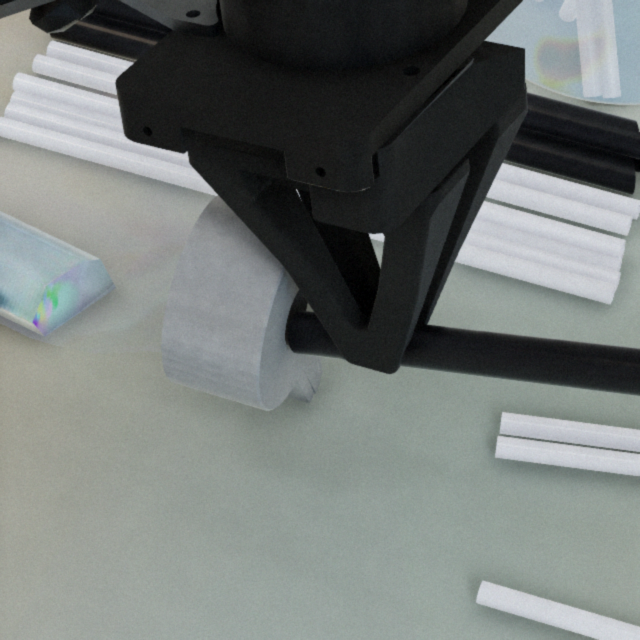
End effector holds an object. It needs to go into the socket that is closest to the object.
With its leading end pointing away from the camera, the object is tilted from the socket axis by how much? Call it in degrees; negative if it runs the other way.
20
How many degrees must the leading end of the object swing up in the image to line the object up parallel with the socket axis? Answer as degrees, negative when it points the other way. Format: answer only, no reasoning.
8
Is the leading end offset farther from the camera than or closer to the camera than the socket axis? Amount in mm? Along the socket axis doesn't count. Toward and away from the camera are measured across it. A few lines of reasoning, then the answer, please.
Leading end at x=300, y=332, socket at x=296, y=315
Gap along the axis ≈ 2.3 mm
Pushed straight in, it lands at x=291, y=329
Its miss has a component of 0.7 px closer to the camera
Scale that way ≈ 0.99 px/mm
Offset = 0.7 / 0.99 = 0.7 mm
Final answer: closer, 0.7 mm
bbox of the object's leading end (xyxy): [287, 310, 312, 353]
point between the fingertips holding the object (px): x=381, y=355
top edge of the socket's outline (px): x=305, y=285
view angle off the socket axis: 75°
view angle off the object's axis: 56°
